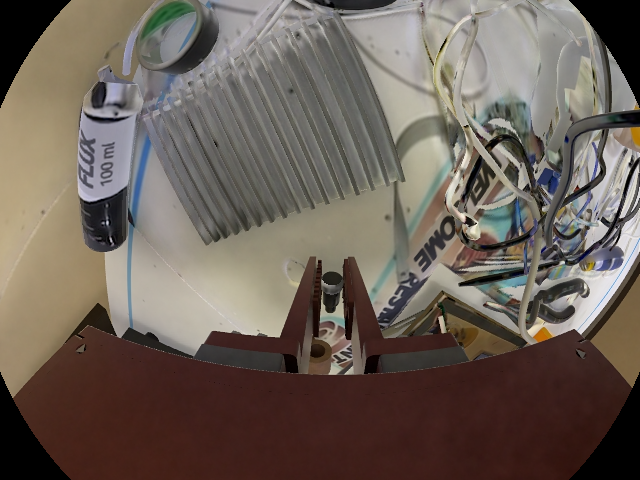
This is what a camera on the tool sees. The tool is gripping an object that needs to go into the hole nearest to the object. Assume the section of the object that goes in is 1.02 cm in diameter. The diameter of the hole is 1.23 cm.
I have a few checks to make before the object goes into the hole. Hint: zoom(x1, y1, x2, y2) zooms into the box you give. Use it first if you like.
zoom(260, 240, 400, 380)
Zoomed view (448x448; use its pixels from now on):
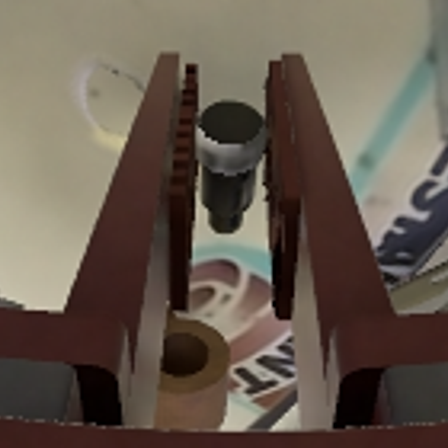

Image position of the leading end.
(225, 220)

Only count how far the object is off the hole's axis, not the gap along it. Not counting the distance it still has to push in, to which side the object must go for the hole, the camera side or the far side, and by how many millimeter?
To the camera side, 7.4 mm.

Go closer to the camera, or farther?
Closer.

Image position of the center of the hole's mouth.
(181, 354)

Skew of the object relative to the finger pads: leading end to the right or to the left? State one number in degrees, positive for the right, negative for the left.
-2

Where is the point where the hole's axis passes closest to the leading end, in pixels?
(181, 246)

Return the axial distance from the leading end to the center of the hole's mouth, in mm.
34.1 mm

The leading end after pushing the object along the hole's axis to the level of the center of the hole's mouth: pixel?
(219, 329)

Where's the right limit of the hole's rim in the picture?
(210, 355)

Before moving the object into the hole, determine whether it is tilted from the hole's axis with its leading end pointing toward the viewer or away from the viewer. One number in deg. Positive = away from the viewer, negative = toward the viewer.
10

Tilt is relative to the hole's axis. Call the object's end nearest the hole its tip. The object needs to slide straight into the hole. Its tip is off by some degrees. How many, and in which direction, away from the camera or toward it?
10 degrees, away from the camera.

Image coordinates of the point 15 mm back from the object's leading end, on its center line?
(228, 171)

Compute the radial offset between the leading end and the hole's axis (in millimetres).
11.1 mm
